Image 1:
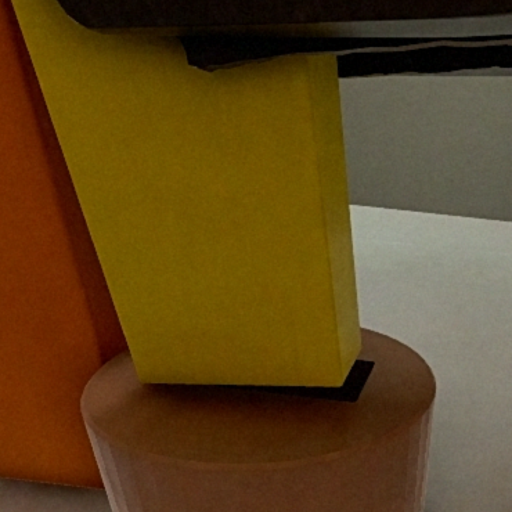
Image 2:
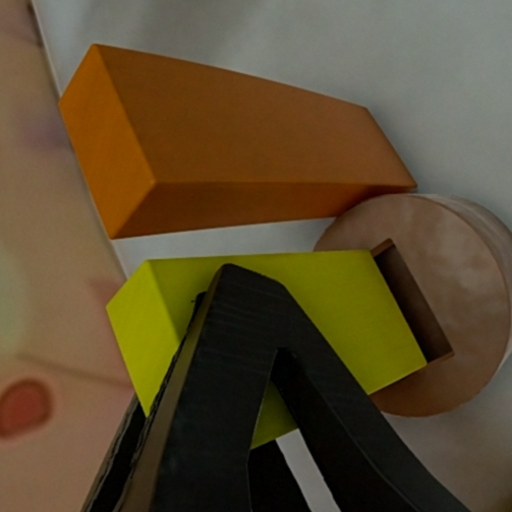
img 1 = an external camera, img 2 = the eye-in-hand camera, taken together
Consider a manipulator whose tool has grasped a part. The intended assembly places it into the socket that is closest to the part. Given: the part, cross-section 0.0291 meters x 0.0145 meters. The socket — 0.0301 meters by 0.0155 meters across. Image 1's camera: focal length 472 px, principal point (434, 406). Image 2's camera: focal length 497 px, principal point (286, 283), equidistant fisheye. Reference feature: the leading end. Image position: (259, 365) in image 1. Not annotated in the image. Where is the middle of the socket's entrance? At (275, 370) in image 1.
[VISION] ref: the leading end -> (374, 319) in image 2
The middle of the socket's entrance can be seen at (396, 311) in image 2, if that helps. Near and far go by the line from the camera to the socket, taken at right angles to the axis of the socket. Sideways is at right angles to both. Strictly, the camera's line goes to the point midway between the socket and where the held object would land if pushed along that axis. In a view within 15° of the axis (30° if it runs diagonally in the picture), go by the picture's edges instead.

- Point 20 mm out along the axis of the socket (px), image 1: (265, 243)
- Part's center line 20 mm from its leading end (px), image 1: (231, 227)
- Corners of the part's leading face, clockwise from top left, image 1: (138, 384), (191, 346), (362, 349), (342, 388)
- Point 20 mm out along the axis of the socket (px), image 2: (353, 331)
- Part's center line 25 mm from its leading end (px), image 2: (307, 337)
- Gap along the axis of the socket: 2.7 mm
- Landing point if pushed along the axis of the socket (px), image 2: (380, 317)
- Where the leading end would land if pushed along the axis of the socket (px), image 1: (260, 381)
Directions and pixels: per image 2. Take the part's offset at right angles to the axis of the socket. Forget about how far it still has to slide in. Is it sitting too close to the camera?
No
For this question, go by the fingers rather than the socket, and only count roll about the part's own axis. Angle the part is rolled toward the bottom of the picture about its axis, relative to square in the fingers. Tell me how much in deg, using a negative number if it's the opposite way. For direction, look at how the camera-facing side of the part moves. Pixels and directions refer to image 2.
6
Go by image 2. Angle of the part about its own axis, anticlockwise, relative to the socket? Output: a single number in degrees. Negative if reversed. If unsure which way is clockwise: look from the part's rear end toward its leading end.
1
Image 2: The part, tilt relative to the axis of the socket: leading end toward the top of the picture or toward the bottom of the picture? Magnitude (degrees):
Down, 5 degrees
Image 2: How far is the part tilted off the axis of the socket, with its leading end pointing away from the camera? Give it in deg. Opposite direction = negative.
-1
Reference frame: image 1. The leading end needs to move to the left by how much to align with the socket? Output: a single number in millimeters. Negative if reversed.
-2.4
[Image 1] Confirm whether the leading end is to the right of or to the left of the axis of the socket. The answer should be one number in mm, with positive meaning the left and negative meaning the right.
2.4
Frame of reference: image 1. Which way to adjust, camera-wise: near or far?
Far.
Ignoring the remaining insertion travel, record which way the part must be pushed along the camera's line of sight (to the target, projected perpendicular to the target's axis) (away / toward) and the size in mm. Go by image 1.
Away, 3.9 mm
